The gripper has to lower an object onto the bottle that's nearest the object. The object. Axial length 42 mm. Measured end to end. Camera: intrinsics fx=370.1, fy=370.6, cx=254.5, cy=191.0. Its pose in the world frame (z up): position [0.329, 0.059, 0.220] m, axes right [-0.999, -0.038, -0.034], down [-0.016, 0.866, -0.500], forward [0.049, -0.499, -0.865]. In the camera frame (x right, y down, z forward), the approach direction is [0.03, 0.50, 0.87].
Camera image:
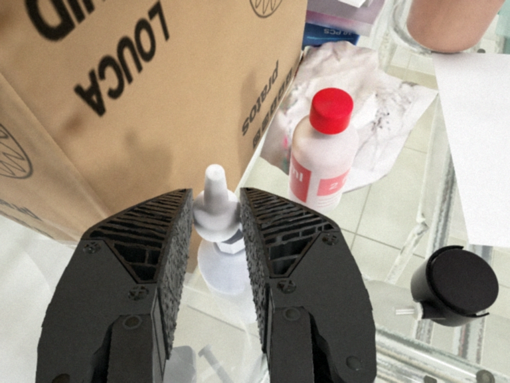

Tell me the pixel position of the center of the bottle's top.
(229, 228)
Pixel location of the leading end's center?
(217, 221)
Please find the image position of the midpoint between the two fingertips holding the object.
(216, 197)
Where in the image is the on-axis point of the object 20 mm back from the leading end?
(216, 200)
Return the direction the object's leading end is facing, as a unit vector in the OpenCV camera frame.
[-0.07, 0.45, 0.89]
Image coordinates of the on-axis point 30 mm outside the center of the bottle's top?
(221, 194)
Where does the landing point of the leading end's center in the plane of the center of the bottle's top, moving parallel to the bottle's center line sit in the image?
(218, 225)
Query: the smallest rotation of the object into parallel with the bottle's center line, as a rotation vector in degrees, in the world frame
[3, 6, 0]
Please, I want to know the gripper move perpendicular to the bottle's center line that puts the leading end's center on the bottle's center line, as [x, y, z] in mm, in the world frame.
[-4.8, 1.2, 0.0]
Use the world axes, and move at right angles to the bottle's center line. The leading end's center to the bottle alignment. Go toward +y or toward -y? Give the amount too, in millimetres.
1.2 mm +y
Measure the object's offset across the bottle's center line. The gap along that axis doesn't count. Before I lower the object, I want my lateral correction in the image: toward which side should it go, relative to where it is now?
The right.
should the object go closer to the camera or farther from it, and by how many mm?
closer to the camera, 2.6 mm
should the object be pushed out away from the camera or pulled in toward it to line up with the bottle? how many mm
pulled in toward the camera, 2.6 mm
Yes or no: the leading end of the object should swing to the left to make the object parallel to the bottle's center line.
no
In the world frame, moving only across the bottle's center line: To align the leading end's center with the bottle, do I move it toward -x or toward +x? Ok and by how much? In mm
4.8 mm -x
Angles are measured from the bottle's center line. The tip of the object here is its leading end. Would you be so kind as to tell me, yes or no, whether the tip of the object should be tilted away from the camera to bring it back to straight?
No
